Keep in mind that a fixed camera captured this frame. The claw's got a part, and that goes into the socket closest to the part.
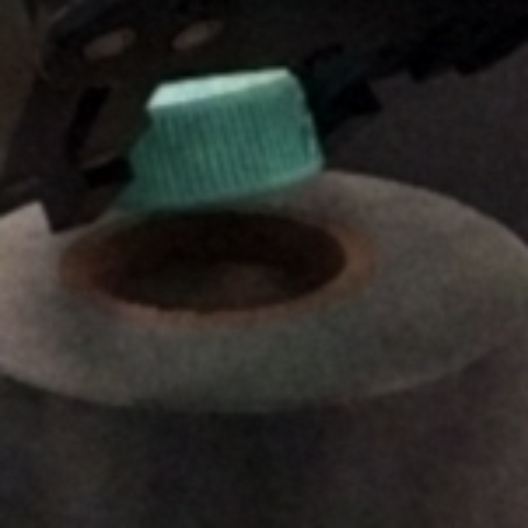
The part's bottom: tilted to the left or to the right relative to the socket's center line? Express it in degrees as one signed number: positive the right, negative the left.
5
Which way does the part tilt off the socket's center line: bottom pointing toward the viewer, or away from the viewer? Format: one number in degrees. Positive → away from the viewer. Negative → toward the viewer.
-9
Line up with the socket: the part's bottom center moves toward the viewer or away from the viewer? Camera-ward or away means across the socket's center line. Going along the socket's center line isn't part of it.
toward
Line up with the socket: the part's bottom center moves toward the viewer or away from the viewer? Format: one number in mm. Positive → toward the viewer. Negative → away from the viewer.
13.6
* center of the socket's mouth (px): (210, 256)
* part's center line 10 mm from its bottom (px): (188, 116)
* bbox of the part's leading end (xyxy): [92, 156, 324, 211]
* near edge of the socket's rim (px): (218, 312)
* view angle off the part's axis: 80 degrees
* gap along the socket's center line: 5.9 mm
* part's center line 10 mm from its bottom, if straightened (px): (194, 117)
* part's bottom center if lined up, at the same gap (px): (204, 214)
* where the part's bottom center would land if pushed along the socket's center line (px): (210, 220)
